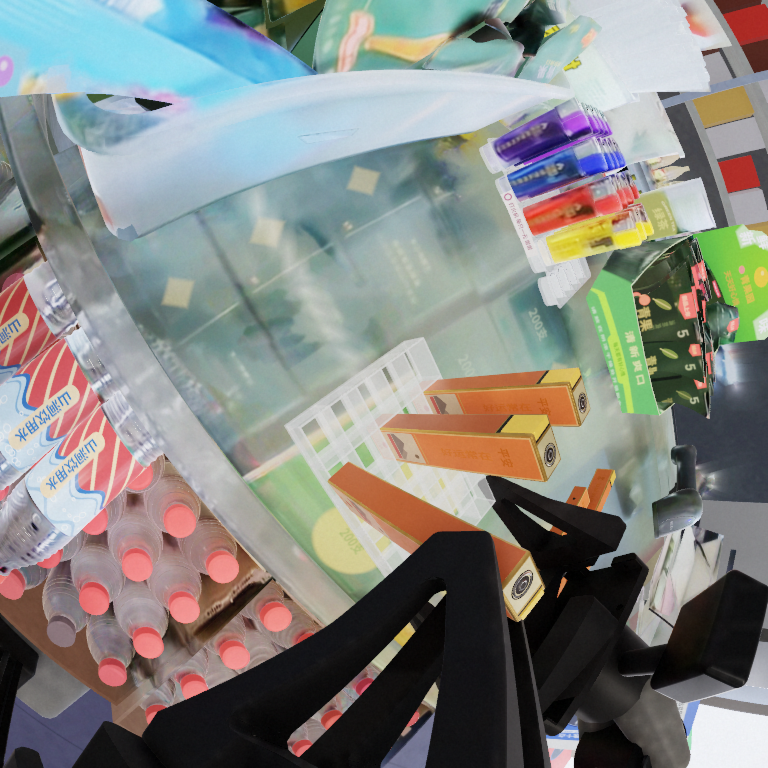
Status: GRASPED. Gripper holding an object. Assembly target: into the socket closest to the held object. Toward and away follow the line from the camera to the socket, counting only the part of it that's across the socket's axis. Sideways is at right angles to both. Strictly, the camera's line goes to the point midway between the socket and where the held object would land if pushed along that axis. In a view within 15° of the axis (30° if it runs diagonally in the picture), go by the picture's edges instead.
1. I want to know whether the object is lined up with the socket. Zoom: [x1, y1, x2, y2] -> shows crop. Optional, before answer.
[280, 370, 490, 580]
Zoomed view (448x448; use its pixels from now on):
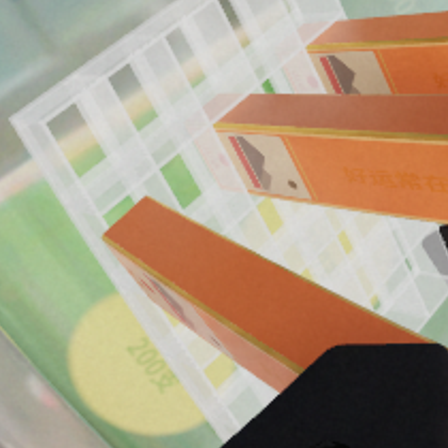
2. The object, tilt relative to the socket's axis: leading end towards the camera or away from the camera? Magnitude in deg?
1 deg away
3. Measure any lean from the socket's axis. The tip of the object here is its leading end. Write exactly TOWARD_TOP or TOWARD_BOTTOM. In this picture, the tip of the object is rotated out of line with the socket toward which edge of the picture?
TOWARD_TOP
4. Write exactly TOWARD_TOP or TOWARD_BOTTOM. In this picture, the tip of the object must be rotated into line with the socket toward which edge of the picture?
TOWARD_BOTTOM
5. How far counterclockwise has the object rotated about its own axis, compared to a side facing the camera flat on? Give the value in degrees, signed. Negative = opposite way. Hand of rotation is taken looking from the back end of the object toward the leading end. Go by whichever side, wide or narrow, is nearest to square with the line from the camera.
-16
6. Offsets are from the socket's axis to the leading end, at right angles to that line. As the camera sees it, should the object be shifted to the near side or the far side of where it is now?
the far side
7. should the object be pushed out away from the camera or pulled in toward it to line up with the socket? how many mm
pushed out away from the camera, 2 mm
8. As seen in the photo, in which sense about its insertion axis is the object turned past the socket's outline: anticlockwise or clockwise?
anticlockwise
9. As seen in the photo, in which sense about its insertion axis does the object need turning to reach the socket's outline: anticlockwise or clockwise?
clockwise
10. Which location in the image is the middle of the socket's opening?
(154, 234)
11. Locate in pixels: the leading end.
(148, 248)
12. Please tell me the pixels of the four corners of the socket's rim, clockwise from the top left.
(102, 216), (156, 172), (202, 250), (152, 295)
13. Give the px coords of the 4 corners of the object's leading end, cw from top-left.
(97, 235), (146, 192), (196, 259), (151, 301)
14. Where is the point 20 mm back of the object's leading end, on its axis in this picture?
(208, 287)
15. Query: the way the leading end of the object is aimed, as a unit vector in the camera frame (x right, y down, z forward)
[-0.53, -0.08, 0.84]
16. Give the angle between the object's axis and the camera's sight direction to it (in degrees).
34
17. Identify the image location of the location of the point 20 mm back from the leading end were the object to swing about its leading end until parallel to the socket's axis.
(216, 269)
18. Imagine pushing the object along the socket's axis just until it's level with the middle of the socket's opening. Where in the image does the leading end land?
(139, 245)
